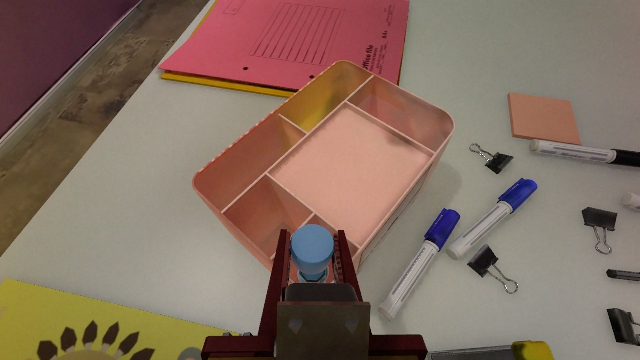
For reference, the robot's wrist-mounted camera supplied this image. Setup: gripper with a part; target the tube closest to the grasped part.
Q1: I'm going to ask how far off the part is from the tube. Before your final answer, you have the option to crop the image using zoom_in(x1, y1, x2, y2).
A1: zoom_in(270, 230, 370, 330)
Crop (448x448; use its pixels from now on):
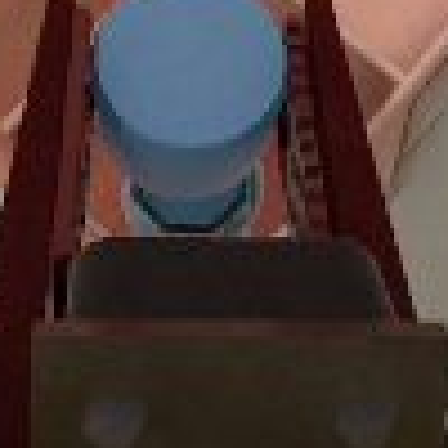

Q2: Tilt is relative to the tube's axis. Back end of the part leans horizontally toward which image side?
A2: Right

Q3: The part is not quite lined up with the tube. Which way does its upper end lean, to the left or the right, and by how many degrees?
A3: To the right, 5.4°
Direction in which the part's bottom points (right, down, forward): [-0.07, 0.63, 0.77]
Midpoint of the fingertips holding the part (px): (187, 61)
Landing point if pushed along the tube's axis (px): (192, 157)

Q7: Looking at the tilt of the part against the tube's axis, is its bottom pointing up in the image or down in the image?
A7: Down

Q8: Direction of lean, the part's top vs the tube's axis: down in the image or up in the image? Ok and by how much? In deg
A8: 8.8° up
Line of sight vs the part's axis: 24.1°
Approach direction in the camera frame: [0.03, 0.51, 0.86]
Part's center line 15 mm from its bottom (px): (188, 75)

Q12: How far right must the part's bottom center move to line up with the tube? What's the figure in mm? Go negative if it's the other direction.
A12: -0.2
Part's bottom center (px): (184, 119)

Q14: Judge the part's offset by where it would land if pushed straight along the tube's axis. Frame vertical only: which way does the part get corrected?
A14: Toward the bottom

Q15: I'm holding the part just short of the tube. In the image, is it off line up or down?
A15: up
